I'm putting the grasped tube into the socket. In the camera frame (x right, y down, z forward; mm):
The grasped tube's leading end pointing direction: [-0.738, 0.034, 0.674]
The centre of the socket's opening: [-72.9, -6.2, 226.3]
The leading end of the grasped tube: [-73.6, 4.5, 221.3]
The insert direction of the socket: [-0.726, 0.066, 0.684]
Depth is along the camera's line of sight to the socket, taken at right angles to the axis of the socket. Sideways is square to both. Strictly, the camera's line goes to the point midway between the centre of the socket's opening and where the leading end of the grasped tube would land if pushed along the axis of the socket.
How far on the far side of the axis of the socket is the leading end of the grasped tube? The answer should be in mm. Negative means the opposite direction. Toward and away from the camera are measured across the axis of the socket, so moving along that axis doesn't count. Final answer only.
-5

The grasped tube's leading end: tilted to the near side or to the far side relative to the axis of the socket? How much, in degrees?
1° to the near side

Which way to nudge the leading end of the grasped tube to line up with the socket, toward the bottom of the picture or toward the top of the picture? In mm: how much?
10 mm up

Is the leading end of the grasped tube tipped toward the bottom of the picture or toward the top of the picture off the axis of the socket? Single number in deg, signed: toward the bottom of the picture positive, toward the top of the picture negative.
-2
